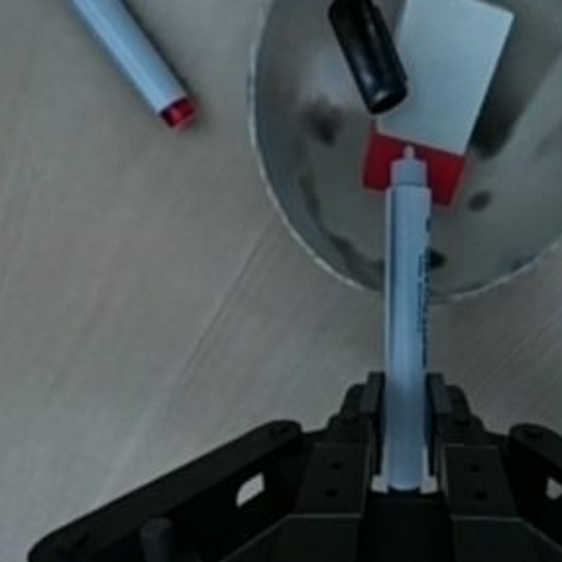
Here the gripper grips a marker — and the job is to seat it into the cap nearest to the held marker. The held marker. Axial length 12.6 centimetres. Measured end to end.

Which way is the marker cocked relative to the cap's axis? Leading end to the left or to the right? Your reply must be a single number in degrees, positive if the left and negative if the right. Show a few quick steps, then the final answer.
Leading end at (409, 146)
50 mm back along its center line: (407, 299)
If it were straight, that would be at (467, 286)
The difference has a component of 60.6 px to the left
At about 2.86 px/mm, that's 60.6 / 2.86 = 21.2 mm
Its back end leans asin(21.2 / 50) = 25° that way, so its leading end points to the right
=> -25

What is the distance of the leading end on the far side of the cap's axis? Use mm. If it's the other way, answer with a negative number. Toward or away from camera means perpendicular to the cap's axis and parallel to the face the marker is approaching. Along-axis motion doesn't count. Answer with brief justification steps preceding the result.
Leading end at (409, 146), cap at (389, 103)
Gap along the axis ≈ 15.9 mm
Pushed straight in, it lands at (388, 97)
Its miss has a component of 5.2 px nearer to the camera
Scale that way ≈ 1.05 px/mm
Offset = 5.2 / 1.05 = 5.0 mm
=> -5.0

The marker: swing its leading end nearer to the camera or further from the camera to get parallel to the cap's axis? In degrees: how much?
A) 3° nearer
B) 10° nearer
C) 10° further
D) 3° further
A

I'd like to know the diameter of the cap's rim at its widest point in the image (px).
39 px

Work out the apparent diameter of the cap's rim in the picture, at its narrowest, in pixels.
13 px

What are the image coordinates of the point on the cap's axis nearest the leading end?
(408, 150)
